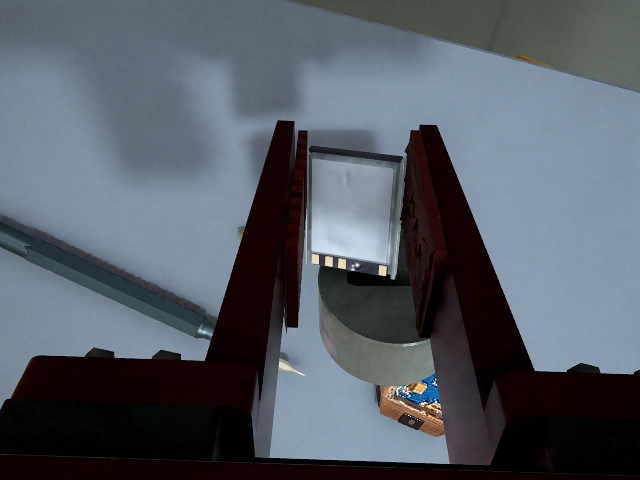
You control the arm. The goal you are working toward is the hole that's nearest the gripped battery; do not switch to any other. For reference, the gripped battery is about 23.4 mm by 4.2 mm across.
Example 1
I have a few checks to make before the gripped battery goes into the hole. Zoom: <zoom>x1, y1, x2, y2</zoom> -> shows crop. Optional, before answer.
<zoom>160, 30, 480, 350</zoom>
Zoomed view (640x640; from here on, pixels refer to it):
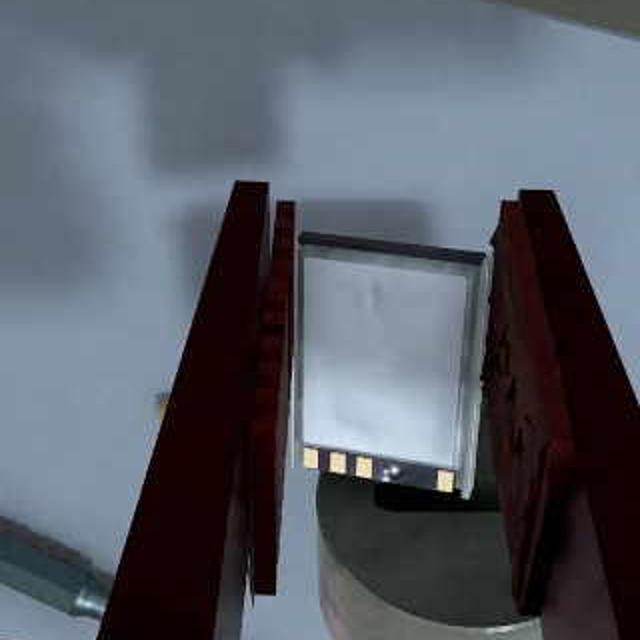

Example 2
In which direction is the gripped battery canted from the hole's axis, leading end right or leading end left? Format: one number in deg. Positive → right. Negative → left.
+2

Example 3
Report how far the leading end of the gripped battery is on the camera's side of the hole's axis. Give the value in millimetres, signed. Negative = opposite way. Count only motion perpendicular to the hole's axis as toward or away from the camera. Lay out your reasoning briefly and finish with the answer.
Leading end at x=379, y=479, hole at x=468, y=495
Gap along the axis ≈ 5.9 mm
Pushed straight in, it lands at x=377, y=506
Its miss has a component of 19.9 px toward the camera
Scale that way ≈ 6.26 px/mm
Offset = 19.9 / 6.26 = 3.2 mm
Answer: +3.2

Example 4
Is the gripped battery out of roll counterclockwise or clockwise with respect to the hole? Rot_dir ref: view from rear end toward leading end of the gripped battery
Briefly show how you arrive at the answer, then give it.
Across its leading end, its midline runs from x=291, y=464 to x=471, y=495
Matched to the hole, that would run from x=286, y=478 to x=472, y=480
So it's rolled about 17° clockwise
Answer: Clockwise

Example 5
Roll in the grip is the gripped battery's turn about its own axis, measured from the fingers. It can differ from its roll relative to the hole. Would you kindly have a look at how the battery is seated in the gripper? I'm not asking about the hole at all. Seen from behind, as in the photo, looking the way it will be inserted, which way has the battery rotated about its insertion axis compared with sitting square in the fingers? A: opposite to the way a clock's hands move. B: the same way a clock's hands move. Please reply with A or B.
B

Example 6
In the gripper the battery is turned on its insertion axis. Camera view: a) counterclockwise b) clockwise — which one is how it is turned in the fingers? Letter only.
b

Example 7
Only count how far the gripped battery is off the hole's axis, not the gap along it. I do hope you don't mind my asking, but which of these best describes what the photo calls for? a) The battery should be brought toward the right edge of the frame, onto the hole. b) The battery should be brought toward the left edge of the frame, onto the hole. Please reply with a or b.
a

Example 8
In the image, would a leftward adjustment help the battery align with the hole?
No

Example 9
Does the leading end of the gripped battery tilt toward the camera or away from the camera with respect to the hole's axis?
Toward

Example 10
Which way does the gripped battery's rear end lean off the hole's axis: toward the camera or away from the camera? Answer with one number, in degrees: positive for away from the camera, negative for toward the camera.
+22
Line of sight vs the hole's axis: 36°
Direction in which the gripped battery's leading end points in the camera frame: [-0.01, 0.88, 0.48]
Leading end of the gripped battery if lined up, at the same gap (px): x=472, y=468
